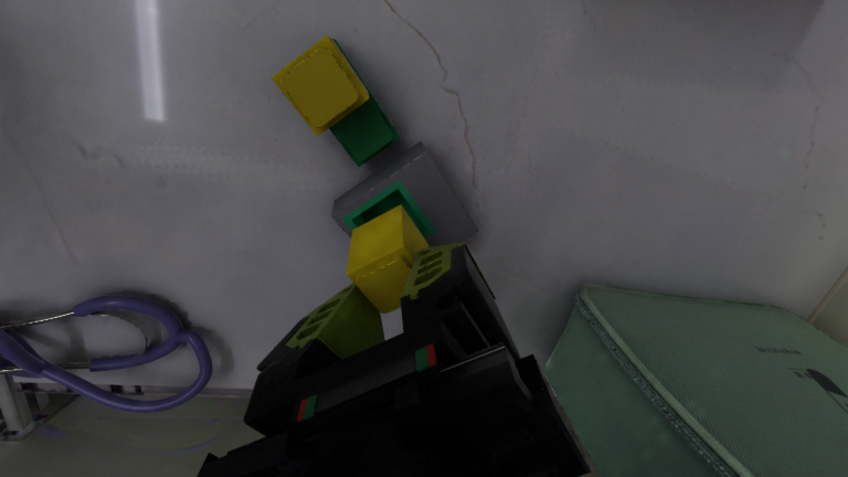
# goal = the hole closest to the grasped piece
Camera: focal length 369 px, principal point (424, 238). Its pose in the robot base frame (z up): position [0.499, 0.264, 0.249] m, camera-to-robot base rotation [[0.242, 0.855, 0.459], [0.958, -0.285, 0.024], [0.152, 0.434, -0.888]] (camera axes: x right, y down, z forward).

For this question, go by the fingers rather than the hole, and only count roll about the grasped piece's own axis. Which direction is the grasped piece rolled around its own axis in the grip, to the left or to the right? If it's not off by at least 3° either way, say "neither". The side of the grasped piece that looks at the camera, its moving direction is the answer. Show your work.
Across its leading end, its midline runs from (368, 249) to (415, 225)
Square in the fingers, that would run from (367, 249) to (415, 225)
So it's rolled about 1° to the left
Answer: neither
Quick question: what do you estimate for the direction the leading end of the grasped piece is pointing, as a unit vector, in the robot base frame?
[-0.12, 0.11, -0.99]
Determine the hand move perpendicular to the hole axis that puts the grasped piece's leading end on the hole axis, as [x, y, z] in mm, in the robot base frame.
[5.1, 0.1, 0.0]
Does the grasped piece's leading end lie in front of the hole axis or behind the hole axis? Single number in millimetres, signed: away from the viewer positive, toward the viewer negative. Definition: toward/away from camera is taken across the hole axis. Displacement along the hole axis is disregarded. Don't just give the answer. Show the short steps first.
Leading end at (391, 237), hole at (390, 225)
Gap along the axis ≈ 28.4 mm
Pushed straight in, it lands at (388, 218)
Its miss has a component of 7.2 px toward the viewer
Scale that way ≈ 1.42 px/mm
Offset = 7.2 / 1.42 = 5.1 mm
Answer: -5.1
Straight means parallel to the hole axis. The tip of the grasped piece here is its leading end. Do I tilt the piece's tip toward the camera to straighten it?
No.
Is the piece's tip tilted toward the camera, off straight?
Yes.
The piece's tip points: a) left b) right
b
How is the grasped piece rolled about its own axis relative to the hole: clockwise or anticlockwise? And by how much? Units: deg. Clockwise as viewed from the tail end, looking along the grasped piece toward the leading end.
3° clockwise
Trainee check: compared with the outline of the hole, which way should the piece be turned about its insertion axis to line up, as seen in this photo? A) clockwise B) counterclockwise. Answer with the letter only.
B
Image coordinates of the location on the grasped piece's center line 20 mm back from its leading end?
(391, 258)
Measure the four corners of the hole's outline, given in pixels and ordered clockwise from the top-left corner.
(351, 220), (397, 188), (428, 230), (384, 259)
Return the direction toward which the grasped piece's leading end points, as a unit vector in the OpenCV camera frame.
[-0.08, -0.56, 0.82]
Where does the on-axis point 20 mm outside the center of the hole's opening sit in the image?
(393, 238)
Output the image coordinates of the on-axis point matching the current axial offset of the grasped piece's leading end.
(394, 245)
